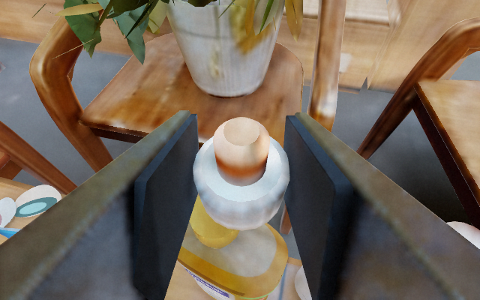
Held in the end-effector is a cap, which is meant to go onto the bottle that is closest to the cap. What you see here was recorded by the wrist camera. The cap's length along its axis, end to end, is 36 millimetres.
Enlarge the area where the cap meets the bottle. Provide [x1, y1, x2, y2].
[160, 70, 370, 280]
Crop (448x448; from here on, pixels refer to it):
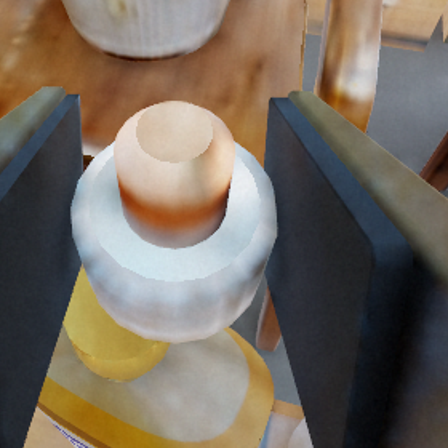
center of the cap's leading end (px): (174, 253)
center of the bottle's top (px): (117, 304)
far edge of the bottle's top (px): (112, 255)
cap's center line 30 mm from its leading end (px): (174, 159)
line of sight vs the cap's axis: 24°
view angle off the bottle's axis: 23°

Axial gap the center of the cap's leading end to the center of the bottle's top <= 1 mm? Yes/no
no
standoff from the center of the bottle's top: 31.7 mm
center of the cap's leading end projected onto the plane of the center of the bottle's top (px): (175, 318)

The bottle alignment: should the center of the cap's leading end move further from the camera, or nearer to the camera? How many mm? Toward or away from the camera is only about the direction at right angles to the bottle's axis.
further, 5.4 mm

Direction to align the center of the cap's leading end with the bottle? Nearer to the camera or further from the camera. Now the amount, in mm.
further, 5.4 mm

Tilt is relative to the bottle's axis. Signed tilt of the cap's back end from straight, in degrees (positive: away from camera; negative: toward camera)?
-3°

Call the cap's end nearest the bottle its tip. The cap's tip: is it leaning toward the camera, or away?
away
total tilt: 3°
